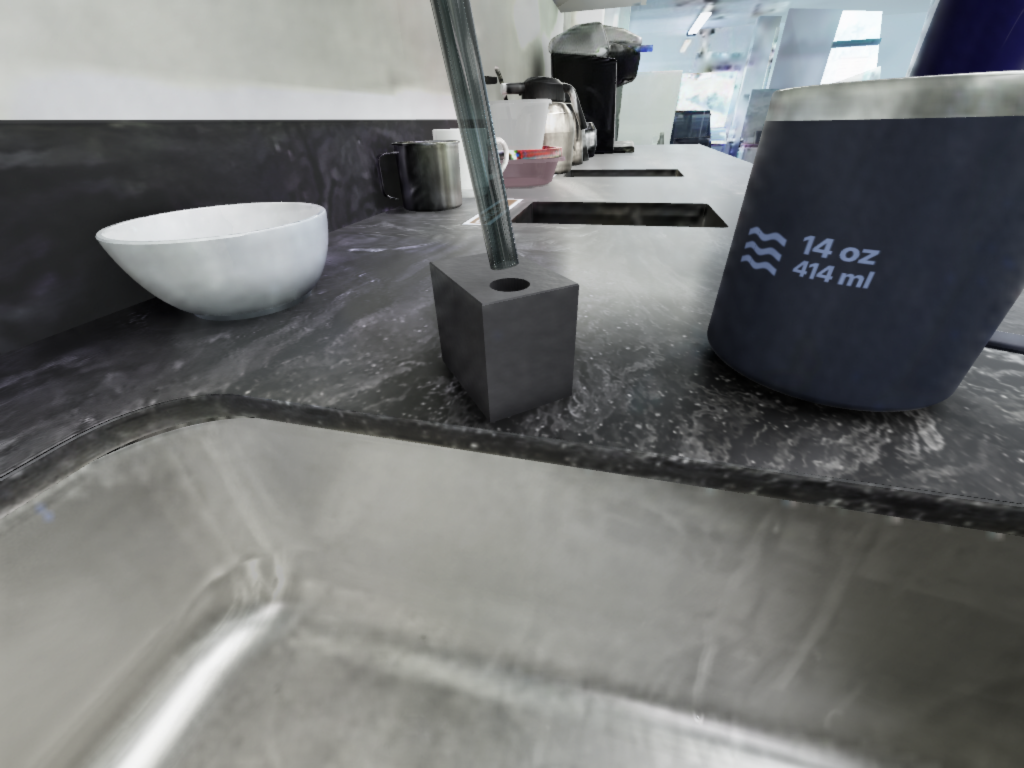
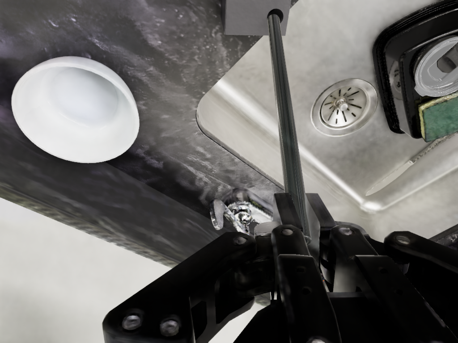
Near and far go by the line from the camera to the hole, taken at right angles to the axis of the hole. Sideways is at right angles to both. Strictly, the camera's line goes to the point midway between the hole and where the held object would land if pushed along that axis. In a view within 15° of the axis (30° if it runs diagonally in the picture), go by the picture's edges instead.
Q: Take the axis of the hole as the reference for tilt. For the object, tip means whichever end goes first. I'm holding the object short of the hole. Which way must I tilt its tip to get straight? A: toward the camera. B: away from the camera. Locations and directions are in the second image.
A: B

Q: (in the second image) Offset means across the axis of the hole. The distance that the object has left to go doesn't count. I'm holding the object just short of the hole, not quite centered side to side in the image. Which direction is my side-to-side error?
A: Leftward.

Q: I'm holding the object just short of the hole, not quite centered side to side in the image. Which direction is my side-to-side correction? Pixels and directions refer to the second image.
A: Rightward.

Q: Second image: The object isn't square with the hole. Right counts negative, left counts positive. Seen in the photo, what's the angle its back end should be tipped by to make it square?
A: -10°

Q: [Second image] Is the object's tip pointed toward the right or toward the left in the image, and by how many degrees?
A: Toward the right, 10°

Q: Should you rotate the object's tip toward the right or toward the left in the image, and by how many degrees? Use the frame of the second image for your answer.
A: Toward the left, 10°
